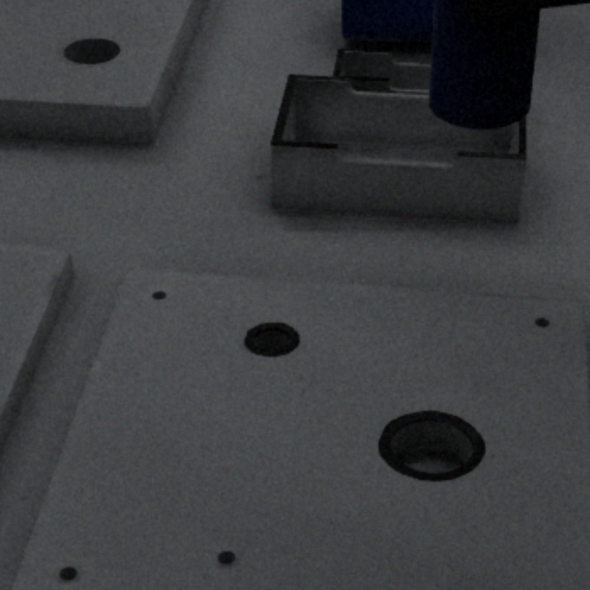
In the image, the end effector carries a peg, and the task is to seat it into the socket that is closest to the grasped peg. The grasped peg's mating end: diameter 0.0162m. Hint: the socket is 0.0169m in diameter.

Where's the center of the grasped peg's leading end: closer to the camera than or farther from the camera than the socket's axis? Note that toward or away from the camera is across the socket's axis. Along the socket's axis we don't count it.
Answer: closer
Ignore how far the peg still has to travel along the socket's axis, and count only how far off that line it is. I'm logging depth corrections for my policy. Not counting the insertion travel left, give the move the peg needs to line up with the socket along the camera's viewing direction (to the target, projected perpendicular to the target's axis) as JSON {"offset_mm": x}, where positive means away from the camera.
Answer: {"offset_mm": 12.2}
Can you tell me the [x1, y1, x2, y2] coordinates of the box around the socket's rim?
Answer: [390, 418, 472, 473]
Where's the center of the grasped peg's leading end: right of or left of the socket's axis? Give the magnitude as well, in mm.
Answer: right, 2.9 mm
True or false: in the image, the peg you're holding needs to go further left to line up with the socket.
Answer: True
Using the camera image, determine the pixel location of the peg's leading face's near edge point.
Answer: [477, 131]
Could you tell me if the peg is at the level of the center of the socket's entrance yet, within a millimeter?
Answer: no
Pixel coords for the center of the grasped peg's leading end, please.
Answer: [479, 106]
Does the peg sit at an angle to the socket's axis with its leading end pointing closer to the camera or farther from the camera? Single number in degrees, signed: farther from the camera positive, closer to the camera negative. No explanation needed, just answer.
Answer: 0
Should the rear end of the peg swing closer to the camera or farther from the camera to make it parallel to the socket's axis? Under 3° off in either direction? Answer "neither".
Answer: neither
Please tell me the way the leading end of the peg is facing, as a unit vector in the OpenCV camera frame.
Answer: [0.03, 0.75, 0.66]
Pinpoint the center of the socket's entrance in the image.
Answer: [431, 444]
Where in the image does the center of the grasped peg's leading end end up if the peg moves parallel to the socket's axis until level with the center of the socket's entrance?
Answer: [442, 486]
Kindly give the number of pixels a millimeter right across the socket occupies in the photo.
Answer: 4.8
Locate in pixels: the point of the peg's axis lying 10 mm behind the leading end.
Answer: [483, 49]
